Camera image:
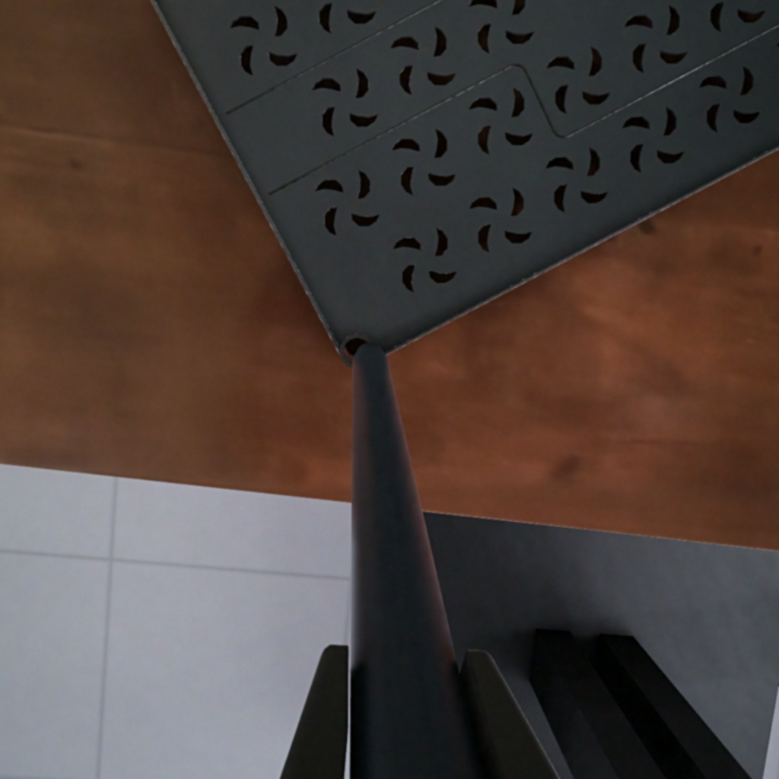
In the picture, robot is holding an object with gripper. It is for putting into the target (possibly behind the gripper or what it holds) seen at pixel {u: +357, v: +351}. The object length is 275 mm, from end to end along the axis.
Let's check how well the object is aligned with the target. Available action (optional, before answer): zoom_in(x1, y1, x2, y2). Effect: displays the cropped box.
zoom_in(310, 310, 410, 410)
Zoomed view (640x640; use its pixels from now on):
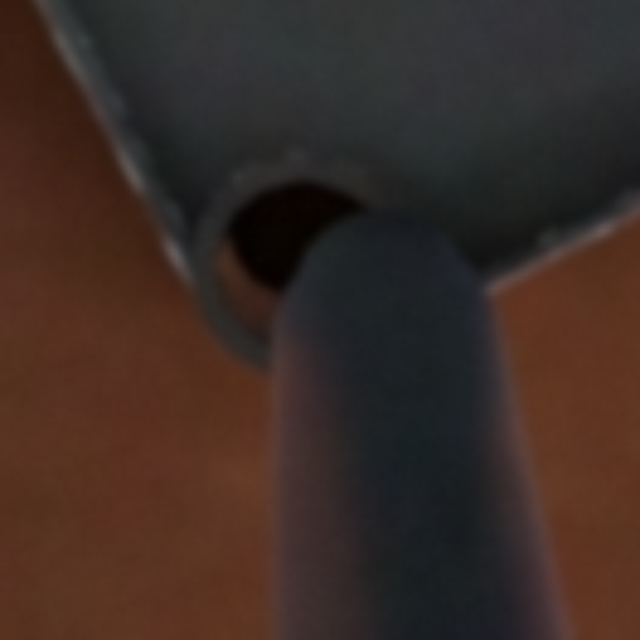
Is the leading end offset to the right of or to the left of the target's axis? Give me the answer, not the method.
right
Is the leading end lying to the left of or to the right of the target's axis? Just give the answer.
right
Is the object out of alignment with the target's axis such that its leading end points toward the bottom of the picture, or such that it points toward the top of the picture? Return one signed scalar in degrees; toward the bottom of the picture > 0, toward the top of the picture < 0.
-7.2
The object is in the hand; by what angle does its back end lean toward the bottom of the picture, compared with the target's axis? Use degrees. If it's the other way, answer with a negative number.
+7.2
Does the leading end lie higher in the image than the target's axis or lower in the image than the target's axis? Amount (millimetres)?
1.8 mm lower
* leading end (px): (381, 293)
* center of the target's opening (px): (303, 267)
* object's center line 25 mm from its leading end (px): (389, 366)
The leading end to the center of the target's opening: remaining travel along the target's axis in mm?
Can't tell exactly from nearly end-on: about 0 to 22 mm. A look from the side would help.
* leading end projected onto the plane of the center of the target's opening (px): (380, 291)
